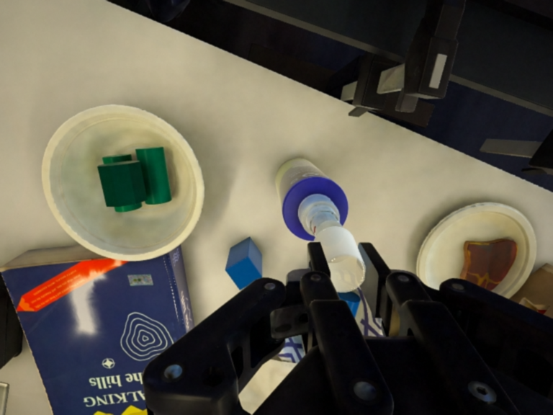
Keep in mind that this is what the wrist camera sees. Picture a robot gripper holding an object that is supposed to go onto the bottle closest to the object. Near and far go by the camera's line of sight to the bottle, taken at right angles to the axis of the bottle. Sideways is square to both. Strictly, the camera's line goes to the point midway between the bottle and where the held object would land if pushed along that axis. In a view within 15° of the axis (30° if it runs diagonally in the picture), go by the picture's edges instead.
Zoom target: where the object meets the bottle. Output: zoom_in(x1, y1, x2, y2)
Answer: zoom_in(280, 200, 380, 300)
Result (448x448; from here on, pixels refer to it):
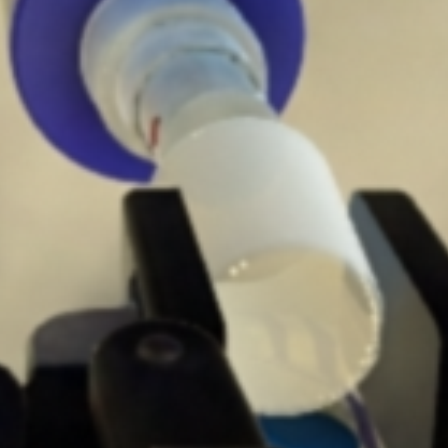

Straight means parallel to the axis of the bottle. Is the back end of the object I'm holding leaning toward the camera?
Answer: No.

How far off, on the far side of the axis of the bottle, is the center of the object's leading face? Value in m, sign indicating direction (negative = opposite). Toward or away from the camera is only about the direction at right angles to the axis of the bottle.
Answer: 0.0041

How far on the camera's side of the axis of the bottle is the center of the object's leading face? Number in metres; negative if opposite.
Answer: -0.0041

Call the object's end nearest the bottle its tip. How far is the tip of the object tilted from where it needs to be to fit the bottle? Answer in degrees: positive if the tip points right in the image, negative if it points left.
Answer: +4°

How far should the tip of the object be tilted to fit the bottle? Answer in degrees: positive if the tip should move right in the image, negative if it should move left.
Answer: -4°
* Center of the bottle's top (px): [223, 150]
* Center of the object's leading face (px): [240, 204]
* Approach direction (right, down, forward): [-0.04, -0.27, 0.96]
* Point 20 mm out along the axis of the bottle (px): [257, 207]
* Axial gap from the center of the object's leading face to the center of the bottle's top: 0.0086 m
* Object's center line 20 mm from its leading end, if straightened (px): [277, 271]
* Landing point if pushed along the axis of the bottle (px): [226, 180]
